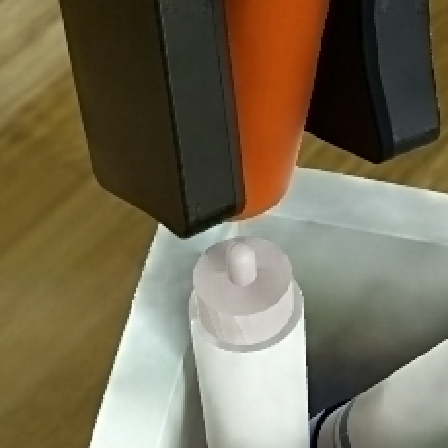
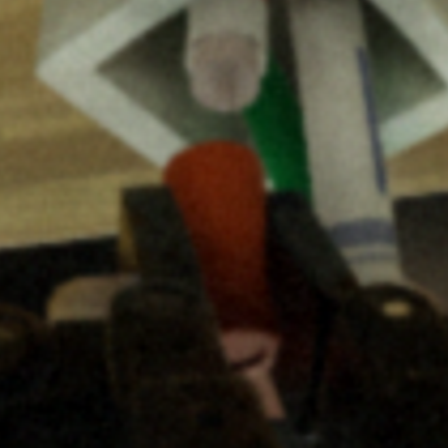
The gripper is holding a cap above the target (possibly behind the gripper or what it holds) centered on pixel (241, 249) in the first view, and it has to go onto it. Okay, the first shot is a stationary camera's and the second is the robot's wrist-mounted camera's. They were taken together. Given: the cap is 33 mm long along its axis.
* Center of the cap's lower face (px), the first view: [219, 166]
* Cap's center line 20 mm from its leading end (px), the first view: [242, 30]
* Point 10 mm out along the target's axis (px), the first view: [246, 200]
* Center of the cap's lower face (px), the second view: [212, 173]
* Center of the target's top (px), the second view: [225, 107]
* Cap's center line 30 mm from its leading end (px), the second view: [233, 338]
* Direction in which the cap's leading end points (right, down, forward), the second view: [0.02, -0.73, 0.68]
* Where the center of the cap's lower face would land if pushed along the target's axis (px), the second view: [211, 97]
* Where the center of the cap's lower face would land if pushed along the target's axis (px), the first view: [213, 245]
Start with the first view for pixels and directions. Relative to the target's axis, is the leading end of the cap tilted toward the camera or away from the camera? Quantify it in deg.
Toward, 5.2°
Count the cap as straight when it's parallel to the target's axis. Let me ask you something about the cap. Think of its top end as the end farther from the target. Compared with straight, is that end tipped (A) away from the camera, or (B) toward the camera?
A
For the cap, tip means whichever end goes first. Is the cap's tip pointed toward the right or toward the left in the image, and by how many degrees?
Toward the left, 3.5°
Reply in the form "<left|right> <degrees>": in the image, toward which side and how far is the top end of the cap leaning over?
right 3.5
